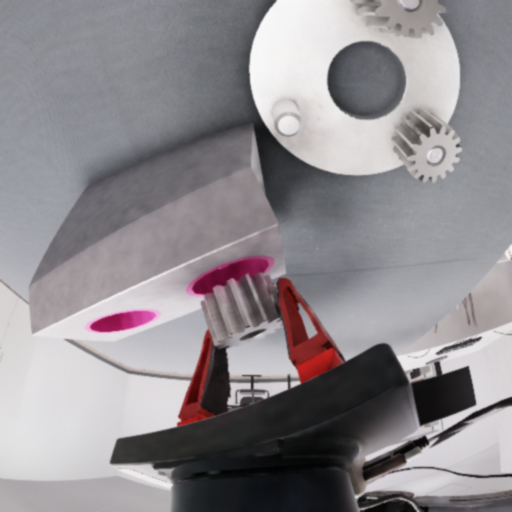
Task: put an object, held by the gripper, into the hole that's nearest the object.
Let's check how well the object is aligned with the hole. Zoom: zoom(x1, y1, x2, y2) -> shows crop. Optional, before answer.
zoom(160, 210, 300, 350)
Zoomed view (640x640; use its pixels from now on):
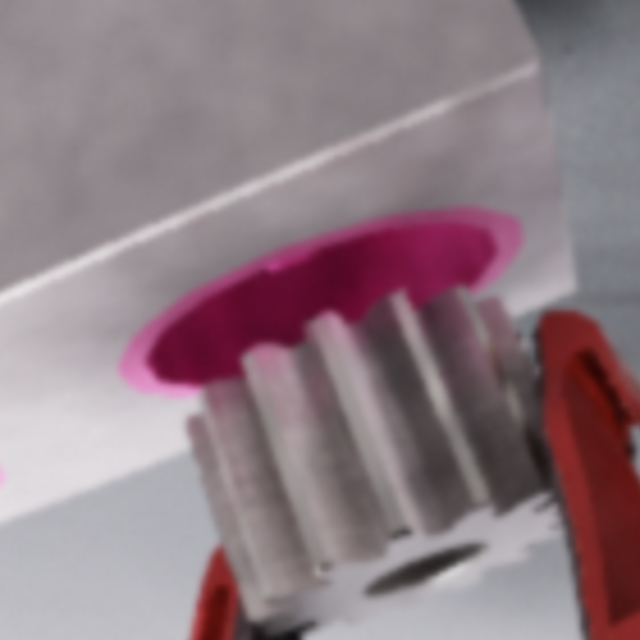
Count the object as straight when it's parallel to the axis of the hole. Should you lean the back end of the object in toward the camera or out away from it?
away
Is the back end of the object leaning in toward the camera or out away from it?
toward
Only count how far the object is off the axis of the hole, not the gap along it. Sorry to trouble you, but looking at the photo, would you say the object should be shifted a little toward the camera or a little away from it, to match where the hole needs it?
toward
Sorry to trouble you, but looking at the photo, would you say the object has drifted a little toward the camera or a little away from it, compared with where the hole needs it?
away
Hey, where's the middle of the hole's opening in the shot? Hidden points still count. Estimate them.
[325, 312]
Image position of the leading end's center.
[351, 378]
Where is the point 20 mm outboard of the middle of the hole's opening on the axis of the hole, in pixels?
[382, 465]
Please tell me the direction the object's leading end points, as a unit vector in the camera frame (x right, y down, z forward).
[-0.36, -0.81, 0.46]
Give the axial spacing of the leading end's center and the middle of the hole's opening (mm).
8.1
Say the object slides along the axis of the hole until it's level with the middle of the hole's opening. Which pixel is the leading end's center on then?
[329, 318]
